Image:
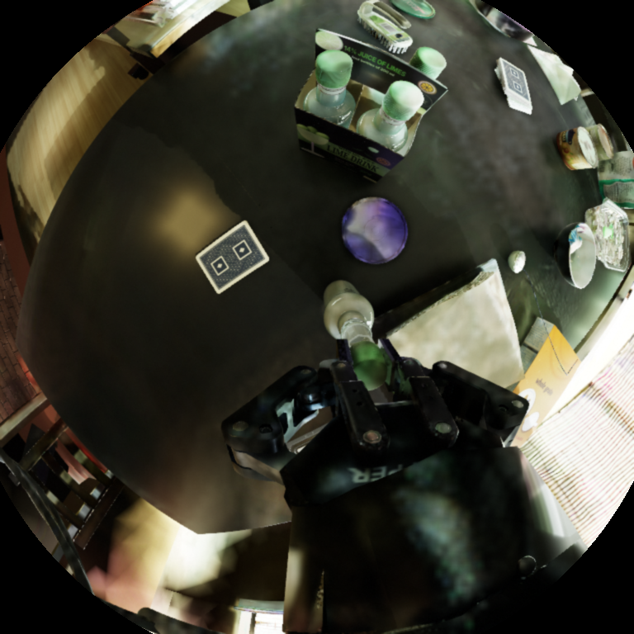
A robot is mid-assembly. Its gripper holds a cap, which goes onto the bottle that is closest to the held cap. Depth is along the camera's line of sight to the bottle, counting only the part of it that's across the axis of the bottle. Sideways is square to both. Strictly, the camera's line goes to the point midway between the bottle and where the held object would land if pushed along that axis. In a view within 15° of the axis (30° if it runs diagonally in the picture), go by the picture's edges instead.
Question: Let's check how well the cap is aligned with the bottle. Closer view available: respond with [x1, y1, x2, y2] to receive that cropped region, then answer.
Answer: [290, 310, 390, 410]
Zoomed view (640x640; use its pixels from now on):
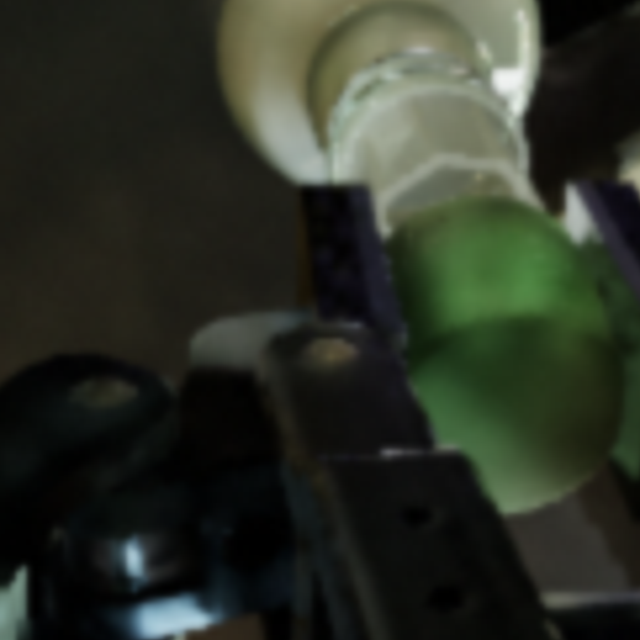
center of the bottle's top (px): (456, 238)
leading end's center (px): (472, 294)
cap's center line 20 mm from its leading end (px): (502, 405)
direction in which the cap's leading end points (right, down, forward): [0.02, -0.41, 0.91]
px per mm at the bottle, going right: 9.1
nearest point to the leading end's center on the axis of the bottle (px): (463, 256)
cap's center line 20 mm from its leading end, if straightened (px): (508, 387)
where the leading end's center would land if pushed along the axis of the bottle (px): (465, 275)

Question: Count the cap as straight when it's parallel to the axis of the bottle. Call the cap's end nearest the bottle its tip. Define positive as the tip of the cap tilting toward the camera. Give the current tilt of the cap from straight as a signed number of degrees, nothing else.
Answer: 5

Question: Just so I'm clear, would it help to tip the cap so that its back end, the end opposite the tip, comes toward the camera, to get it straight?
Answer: Yes

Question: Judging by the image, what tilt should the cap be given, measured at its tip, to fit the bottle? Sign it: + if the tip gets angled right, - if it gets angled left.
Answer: -3°

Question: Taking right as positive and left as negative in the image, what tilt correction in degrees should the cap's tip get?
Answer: -3°

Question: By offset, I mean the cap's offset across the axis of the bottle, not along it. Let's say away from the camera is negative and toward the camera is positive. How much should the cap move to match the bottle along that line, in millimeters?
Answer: +4.7 mm

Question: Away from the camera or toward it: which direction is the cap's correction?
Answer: Toward the camera.
